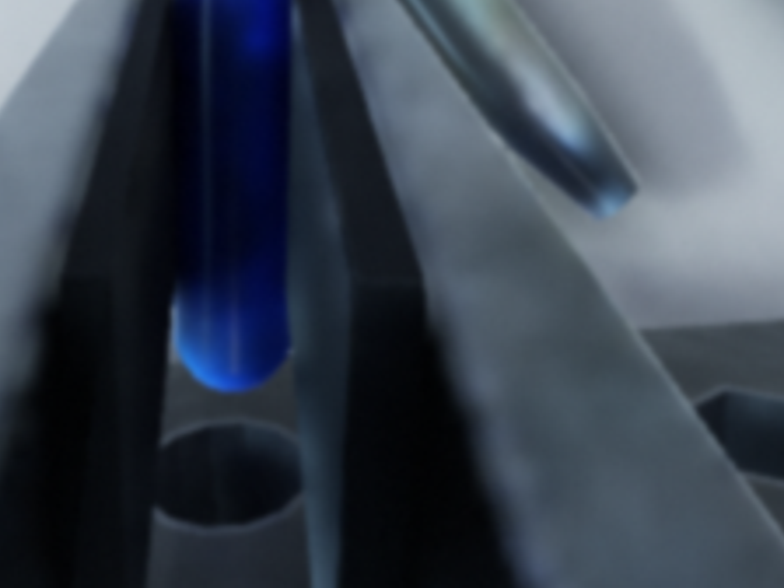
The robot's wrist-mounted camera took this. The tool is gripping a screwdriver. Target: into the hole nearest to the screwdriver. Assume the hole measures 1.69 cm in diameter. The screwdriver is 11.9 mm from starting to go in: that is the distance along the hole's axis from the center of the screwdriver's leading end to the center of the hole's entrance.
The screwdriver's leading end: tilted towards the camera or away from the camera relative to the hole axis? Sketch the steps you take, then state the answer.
If it were straight, the screwdriver would be seen about 60° from end-on
It's seen about 56° from end-on
Its tail end leans 60 - 56 = 4° towards the camera, so its leading end points away from the camera
So: away
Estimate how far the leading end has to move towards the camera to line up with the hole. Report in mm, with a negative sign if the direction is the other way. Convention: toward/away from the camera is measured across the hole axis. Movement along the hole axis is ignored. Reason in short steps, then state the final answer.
Leading end at (233, 366), hole at (225, 471)
Gap along the axis ≈ 11.9 mm
Pushed straight in, it lands at (243, 473)
Its miss has a component of 4.1 px towards the camera
Scale that way ≈ 6.12 px/mm
Offset = 4.1 / 6.12 = 0.7 mm
So: -0.7
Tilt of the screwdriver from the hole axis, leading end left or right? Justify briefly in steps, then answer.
Leading end at (233, 366)
30 mm back along its center line: (235, 71)
If it were straight, that would be at (206, 65)
The difference has a component of 27.8 px right
At about 11.34 px/mm, that's 27.8 / 11.34 = 2.5 mm
Its tail end leans asin(2.5 / 30) = 5° that way, so its leading end points left
So: left
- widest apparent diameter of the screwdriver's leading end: 100 px
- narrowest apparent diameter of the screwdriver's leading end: 57 px
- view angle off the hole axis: 55°
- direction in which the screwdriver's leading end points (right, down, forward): [0.00, 0.94, 0.33]
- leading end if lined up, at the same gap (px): (215, 364)
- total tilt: 7°
